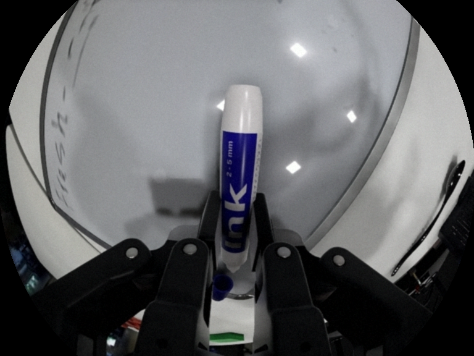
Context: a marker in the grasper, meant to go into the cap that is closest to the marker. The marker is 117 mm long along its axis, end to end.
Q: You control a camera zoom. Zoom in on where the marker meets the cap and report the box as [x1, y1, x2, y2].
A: [170, 220, 270, 320]
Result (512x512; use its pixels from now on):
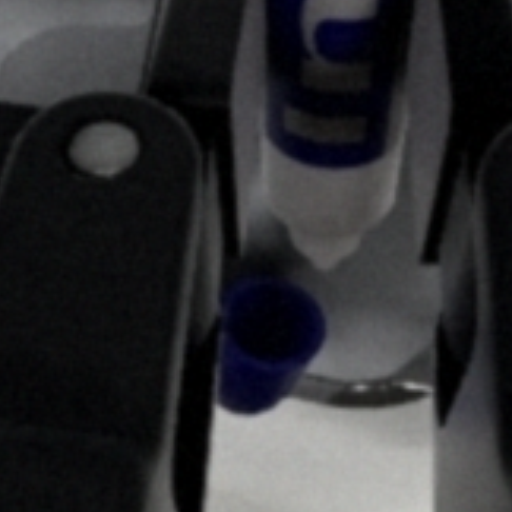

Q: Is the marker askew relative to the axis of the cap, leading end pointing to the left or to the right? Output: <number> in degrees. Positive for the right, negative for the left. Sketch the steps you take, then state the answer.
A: Leading end at (323, 259)
30 mm back along its center line: (333, 127)
If it were straight, that would be at (383, 132)
The difference has a component of 47.4 px to the left
At about 8.18 px/mm, that's 47.4 / 8.18 = 5.8 mm
Its rear end leans asin(5.8 / 30) = 11° that way, so its leading end points to the right
So: 11

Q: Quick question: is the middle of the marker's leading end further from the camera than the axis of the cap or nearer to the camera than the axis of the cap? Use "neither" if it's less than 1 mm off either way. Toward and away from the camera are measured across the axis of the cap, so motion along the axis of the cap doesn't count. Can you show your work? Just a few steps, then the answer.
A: Leading end at (323, 259), cap at (270, 322)
Gap along the axis ≈ 21.4 mm
Pushed straight in, it lands at (292, 323)
Its miss has a component of 7.8 px further from the camera
Scale that way ≈ 5.0 px/mm
Offset = 7.8 / 5.0 = 1.6 mm
So: Further

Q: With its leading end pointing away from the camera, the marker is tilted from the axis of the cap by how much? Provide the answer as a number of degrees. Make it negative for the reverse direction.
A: 4

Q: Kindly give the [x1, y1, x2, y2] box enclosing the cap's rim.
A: [225, 284, 315, 361]

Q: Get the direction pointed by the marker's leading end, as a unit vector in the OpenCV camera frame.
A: [-0.05, 0.91, 0.42]
